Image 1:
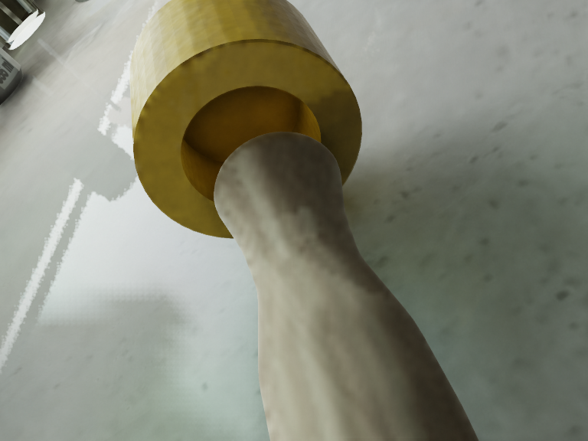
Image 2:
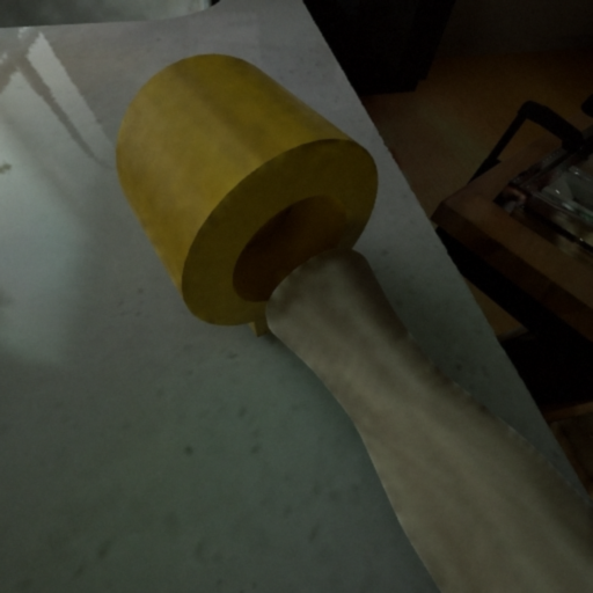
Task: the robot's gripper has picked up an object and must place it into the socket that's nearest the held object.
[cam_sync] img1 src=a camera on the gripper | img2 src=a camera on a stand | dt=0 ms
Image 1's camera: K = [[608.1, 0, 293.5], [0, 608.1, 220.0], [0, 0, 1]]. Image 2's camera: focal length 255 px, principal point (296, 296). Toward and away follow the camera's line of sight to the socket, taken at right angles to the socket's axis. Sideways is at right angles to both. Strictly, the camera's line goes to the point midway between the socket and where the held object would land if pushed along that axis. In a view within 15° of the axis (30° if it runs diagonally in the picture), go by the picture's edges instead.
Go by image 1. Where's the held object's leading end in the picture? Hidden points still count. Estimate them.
(273, 177)
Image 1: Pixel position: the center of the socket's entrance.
(252, 151)
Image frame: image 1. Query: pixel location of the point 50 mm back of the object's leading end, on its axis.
(319, 302)
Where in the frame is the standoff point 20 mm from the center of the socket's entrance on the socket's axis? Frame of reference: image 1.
(265, 189)
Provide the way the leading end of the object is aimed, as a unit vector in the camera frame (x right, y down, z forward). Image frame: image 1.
[-0.25, -0.66, 0.71]
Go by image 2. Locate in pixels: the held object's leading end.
(307, 282)
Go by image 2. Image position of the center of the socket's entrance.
(293, 256)
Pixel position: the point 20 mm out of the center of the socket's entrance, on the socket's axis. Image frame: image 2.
(333, 302)
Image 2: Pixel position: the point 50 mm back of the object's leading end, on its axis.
(413, 419)
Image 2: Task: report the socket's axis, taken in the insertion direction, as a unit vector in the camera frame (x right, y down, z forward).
[-0.58, -0.73, 0.37]
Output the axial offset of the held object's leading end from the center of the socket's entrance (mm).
7.1 mm
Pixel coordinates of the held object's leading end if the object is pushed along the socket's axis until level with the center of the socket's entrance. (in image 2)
(295, 267)
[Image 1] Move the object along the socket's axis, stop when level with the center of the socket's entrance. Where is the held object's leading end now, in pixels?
(269, 164)
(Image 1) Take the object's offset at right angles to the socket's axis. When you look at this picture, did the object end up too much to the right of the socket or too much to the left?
right
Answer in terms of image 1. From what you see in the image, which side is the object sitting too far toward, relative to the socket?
The right
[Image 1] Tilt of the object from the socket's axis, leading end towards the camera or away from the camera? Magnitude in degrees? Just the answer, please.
Towards, 4 deg
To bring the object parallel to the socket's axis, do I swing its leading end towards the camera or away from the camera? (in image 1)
Away
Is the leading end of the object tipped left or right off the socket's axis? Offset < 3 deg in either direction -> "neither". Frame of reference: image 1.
neither
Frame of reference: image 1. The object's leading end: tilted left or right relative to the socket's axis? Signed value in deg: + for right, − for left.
0
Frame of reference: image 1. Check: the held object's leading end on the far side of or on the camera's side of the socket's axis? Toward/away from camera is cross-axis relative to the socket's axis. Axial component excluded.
Far side
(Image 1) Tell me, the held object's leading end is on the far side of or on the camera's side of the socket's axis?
Far side
